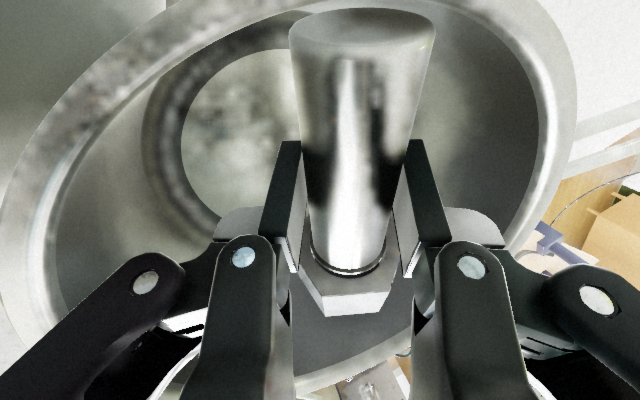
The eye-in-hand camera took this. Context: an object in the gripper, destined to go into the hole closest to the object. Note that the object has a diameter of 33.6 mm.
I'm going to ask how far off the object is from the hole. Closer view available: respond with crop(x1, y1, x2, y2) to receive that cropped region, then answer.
crop(130, 0, 520, 390)
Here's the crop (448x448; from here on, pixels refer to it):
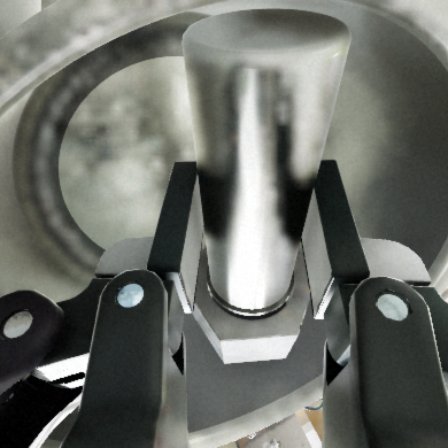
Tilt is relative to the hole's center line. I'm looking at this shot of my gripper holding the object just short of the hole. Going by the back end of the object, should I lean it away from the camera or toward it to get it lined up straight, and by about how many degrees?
Toward the camera, 6.2°
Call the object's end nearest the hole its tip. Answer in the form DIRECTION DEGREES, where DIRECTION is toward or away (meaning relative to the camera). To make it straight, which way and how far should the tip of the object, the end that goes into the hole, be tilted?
away 6.2
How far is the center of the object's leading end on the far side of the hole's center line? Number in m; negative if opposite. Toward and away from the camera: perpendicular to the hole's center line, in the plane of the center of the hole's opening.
-0.0015
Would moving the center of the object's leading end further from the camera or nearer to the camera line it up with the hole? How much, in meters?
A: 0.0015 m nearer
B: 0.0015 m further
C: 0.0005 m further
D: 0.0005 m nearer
B
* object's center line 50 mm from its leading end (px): (255, 169)
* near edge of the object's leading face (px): (246, 315)
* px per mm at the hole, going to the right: 2.5
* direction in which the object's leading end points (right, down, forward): [0.05, 0.67, 0.74]
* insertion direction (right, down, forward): [0.05, 0.59, 0.81]
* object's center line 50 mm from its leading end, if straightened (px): (256, 183)
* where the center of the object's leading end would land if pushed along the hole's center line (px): (249, 280)
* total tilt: 6.2°
